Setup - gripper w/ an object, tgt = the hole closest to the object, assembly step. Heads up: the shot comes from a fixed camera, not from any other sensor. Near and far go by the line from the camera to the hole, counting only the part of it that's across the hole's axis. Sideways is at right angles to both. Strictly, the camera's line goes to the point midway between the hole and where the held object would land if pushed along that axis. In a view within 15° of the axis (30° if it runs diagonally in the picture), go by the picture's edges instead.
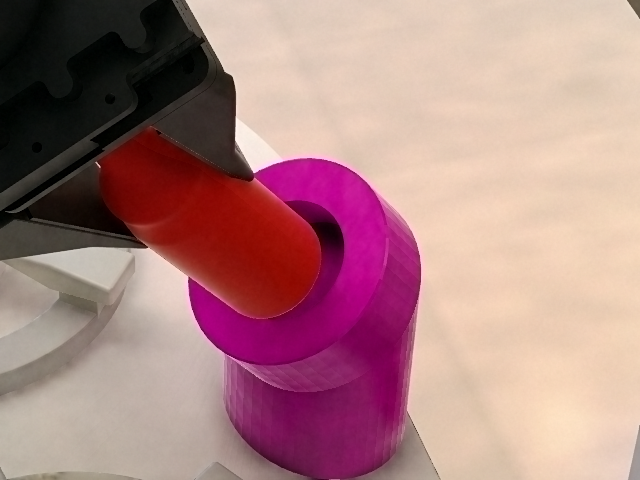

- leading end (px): (272, 267)
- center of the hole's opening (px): (285, 259)
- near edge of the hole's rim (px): (327, 293)
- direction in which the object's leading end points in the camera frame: [0.44, 0.37, 0.82]
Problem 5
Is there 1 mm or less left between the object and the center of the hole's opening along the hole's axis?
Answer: no
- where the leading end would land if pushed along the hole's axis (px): (303, 292)
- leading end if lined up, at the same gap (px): (255, 233)
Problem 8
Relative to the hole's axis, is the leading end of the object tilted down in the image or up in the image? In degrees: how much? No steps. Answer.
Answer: 1 deg up
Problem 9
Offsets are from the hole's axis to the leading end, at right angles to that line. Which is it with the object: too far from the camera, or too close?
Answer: Too close to the camera, 11.8 mm.
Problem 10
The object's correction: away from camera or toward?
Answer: Away from the camera.
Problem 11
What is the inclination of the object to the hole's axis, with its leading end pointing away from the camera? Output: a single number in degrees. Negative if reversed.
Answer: 0
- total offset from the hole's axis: 12.5 mm
